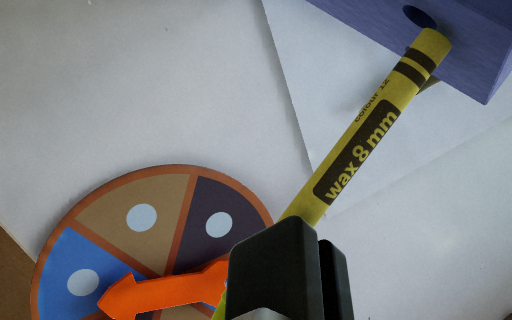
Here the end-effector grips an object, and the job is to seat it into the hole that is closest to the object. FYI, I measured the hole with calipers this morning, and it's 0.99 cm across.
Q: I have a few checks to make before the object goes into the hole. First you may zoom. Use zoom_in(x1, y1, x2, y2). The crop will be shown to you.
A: zoom_in(342, 0, 512, 170)
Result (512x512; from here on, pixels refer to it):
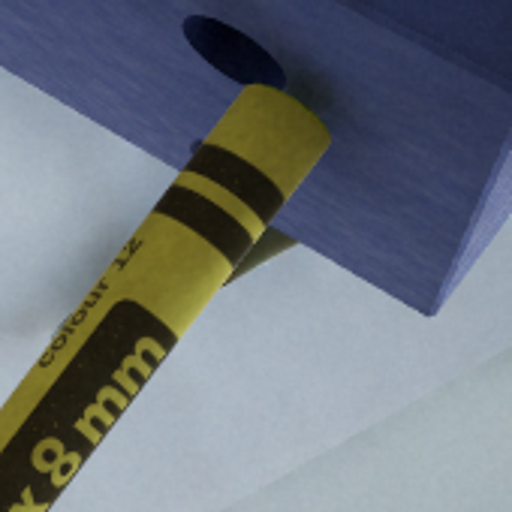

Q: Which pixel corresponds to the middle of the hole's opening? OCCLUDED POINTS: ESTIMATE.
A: x=233, y=54

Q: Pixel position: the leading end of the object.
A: x=289, y=112

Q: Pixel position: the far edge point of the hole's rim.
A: x=221, y=73

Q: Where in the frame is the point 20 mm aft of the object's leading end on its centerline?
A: x=134, y=315

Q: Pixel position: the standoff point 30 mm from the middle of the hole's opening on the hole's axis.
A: x=13, y=353

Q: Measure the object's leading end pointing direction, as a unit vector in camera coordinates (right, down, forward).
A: [0.60, -0.80, -0.07]

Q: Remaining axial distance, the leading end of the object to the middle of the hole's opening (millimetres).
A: 2 mm

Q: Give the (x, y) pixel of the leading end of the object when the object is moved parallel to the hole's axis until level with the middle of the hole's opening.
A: x=306, y=90

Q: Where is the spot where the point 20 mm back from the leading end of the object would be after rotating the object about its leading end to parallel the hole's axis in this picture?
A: x=139, y=316

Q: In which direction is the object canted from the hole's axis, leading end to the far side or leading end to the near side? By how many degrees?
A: Near side, 2 degrees

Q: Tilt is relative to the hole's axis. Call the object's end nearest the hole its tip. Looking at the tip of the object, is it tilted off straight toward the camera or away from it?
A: Toward

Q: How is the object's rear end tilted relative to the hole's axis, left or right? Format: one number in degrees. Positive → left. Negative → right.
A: 1

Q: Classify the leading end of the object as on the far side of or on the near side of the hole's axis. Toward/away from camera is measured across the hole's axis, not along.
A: Near side

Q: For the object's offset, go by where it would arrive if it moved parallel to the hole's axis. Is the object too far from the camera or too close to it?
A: Too close to the camera, by 2 mm.

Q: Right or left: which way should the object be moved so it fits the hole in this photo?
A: left

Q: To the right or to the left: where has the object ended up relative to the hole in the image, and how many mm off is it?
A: To the right, 6 mm
